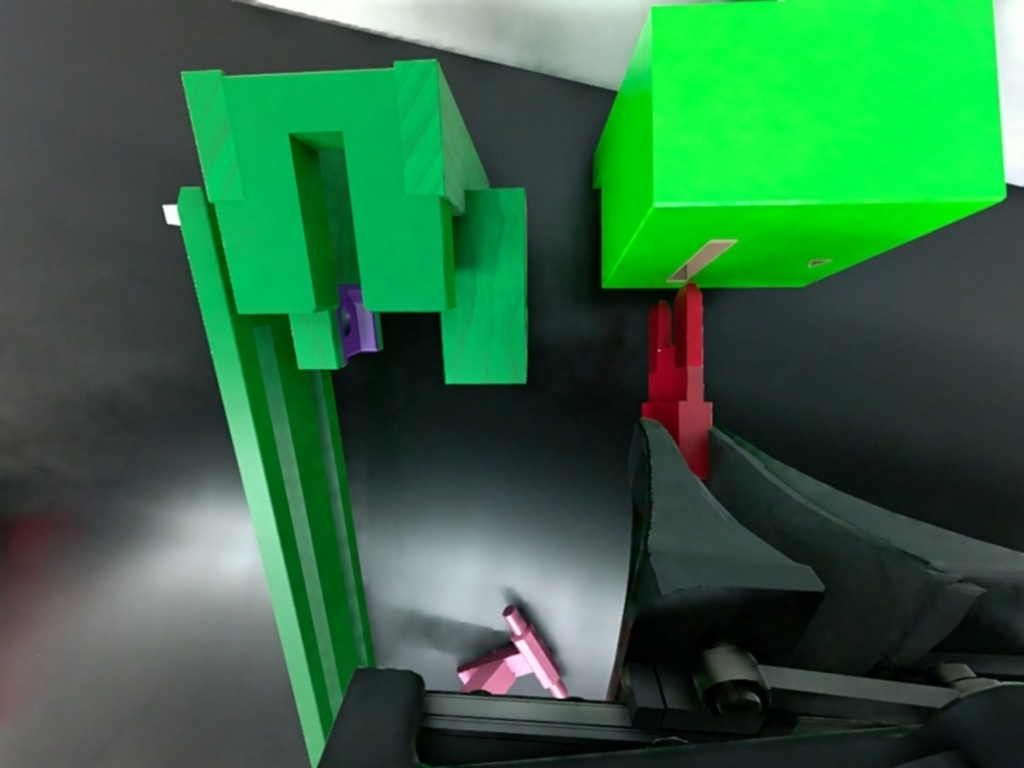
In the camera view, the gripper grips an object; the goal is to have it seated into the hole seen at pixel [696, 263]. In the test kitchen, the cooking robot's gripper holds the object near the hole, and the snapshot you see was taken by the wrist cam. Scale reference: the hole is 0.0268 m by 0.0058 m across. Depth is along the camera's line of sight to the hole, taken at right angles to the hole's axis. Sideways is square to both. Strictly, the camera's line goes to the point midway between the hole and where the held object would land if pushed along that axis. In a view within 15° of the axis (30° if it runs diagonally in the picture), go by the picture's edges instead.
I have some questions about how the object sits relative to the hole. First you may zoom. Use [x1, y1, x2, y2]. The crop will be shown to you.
[470, 150, 820, 500]
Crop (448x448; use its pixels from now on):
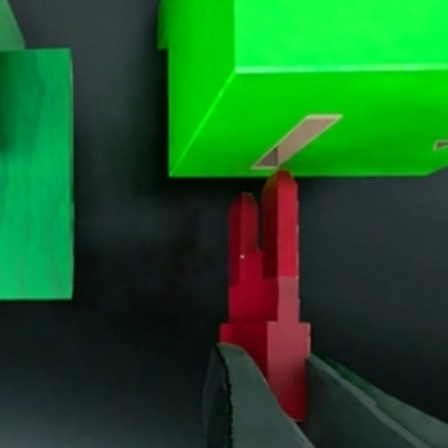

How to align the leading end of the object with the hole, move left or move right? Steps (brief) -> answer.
Leading end at (259, 184), hole at (290, 145)
Gap along the axis ≈ 3.1 mm
Pushed straight in, it lands at (259, 173)
Its miss has a component of 31.2 px left
Scale that way ≈ 4.64 px/mm
Offset = 31.2 / 4.64 = 6.7 mm
So: Right

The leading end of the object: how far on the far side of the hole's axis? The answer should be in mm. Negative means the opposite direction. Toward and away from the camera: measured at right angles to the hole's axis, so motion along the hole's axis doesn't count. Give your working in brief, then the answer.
Leading end at (259, 184), hole at (290, 145)
Gap along the axis ≈ 3.1 mm
Pushed straight in, it lands at (259, 173)
Its miss has a component of 23.2 px to the far side
Scale that way ≈ 1.35 px/mm
Offset = 23.2 / 1.35 = 17.2 mm
So: 17.2

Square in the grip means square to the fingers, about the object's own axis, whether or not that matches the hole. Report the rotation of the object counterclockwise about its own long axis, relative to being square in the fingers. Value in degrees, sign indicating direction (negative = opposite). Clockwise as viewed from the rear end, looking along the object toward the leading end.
-6

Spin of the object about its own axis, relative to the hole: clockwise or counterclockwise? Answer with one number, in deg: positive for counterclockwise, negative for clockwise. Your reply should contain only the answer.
-6

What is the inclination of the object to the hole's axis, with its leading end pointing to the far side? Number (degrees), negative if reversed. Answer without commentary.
1
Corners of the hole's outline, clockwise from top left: (253, 166), (306, 118), (337, 118), (277, 166)
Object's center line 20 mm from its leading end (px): (259, 260)
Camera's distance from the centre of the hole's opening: 12.0 cm
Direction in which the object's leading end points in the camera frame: [0.02, -1.00, 0.07]
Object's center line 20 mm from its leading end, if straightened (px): (260, 261)
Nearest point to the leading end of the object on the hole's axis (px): (290, 159)
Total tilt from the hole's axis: 1 degree
